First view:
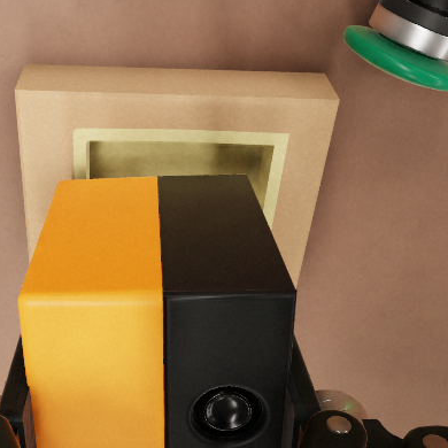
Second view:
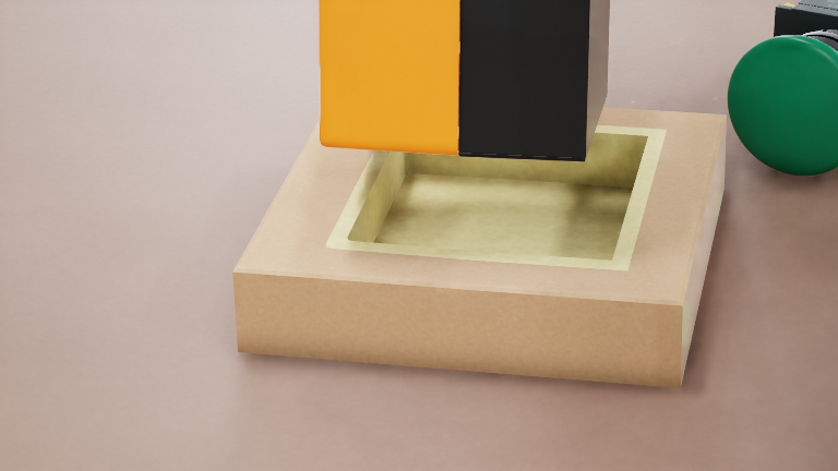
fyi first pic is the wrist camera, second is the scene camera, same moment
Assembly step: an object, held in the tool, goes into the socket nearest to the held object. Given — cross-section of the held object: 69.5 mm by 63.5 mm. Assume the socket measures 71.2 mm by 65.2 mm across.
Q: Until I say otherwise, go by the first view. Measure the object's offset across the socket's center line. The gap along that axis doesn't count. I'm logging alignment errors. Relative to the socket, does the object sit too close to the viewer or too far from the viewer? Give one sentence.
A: It sits too far from the viewer.
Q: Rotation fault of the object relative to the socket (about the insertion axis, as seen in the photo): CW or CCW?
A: CCW
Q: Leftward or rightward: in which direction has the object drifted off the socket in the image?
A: Leftward
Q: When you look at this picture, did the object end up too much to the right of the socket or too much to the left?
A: left
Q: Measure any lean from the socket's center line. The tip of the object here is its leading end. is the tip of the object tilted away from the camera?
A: yes
